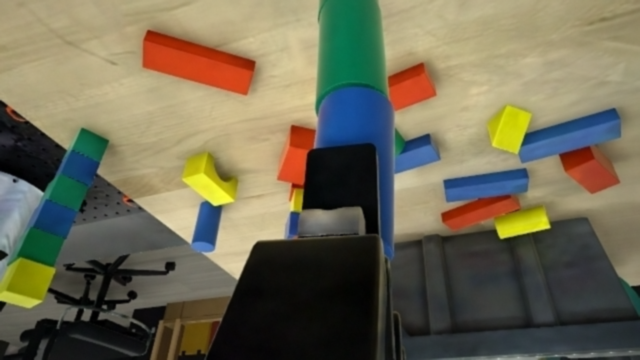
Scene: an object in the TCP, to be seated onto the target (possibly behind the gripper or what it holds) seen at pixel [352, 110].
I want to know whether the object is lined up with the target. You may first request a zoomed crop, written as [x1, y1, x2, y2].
[300, 10, 450, 160]
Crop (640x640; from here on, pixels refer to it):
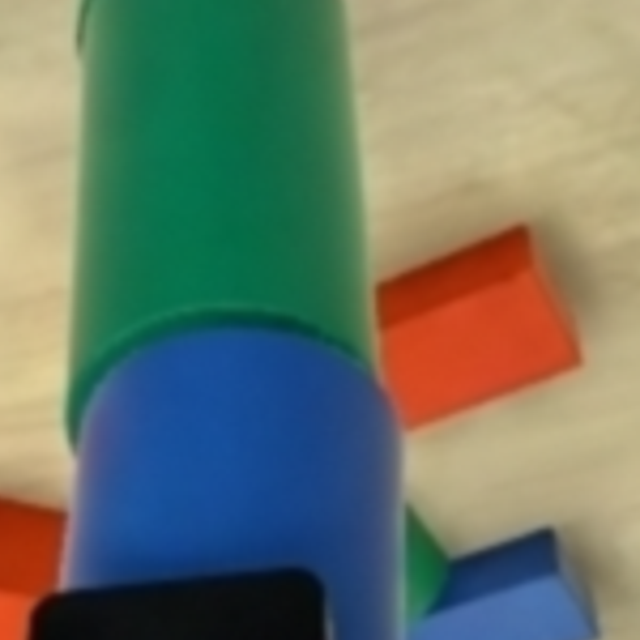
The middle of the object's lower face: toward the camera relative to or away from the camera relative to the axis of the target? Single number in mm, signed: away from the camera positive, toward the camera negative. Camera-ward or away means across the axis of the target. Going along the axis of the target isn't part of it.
-1
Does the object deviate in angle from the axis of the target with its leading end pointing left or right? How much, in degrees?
right, 4.0°
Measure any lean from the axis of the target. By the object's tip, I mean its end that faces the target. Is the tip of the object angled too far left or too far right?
Too far right
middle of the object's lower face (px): (241, 443)
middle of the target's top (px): (223, 428)
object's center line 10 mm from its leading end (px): (235, 526)
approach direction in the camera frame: [0.03, -0.81, 0.58]
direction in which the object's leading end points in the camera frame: [0.10, -0.82, 0.56]
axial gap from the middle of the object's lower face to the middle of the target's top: 2 mm
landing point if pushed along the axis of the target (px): (241, 423)
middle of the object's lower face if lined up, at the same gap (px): (224, 447)
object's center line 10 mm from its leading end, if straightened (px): (243, 525)
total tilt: 4.0°
